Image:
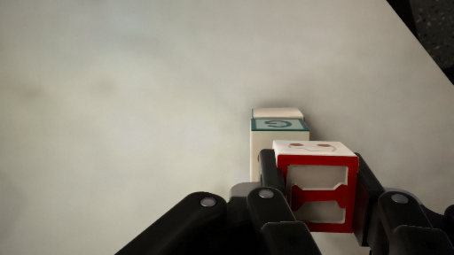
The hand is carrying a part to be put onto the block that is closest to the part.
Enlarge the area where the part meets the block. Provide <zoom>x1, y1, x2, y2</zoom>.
<zoom>230, 65, 420, 255</zoom>
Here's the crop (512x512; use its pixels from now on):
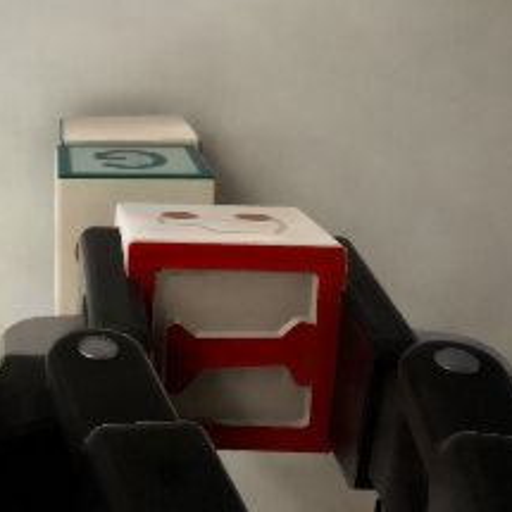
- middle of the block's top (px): [135, 253]
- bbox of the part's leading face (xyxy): [110, 201, 298, 380]
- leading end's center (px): [202, 292]
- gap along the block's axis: 25.0 mm
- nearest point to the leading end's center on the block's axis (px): [147, 298]

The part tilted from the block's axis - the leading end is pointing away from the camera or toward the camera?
away

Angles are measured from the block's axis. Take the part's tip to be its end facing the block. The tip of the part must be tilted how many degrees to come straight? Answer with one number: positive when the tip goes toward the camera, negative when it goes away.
+4°

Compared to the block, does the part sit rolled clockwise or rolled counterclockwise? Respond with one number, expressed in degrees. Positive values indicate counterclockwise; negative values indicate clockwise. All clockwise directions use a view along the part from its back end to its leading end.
-1
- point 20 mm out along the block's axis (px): [144, 288]

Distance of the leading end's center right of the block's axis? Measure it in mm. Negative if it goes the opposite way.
+9.1
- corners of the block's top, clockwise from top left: [56, 175], [218, 176], [212, 328], [55, 326]
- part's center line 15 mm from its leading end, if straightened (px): [216, 325]
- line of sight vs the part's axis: 17 deg
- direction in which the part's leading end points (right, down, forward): [0.05, -0.15, 0.99]
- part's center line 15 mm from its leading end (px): [216, 317]

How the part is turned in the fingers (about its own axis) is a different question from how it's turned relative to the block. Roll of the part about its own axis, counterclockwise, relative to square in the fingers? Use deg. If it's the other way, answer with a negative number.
+1
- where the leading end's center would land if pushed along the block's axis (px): [184, 247]
